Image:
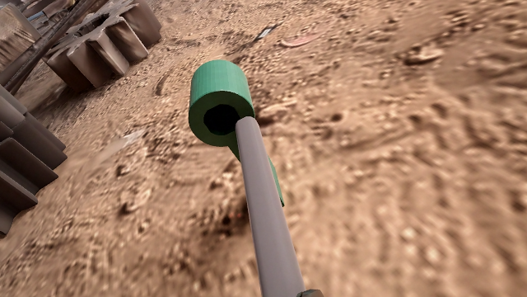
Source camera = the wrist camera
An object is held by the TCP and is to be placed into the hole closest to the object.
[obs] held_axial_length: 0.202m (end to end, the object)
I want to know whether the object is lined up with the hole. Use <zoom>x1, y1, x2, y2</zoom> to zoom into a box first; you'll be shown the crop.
<zoom>170, 50, 310, 190</zoom>
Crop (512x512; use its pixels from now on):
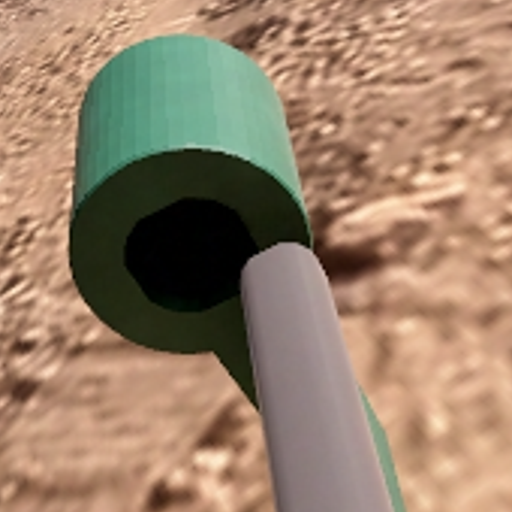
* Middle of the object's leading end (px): (283, 282)
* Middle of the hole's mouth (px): (192, 257)
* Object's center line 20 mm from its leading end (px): (304, 376)
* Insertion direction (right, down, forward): [-0.14, -0.59, 0.79]
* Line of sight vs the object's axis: 29°
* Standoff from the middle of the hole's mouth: 0.92 cm
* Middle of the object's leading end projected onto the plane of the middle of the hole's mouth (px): (276, 240)

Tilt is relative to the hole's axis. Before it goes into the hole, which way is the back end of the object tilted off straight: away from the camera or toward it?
The back end is tilted 5° toward the camera.

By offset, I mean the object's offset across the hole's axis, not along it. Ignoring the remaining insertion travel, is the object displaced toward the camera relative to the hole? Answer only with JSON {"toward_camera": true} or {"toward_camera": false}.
{"toward_camera": true}

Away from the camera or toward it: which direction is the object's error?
Toward the camera.

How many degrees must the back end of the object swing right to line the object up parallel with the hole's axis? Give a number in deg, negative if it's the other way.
-1
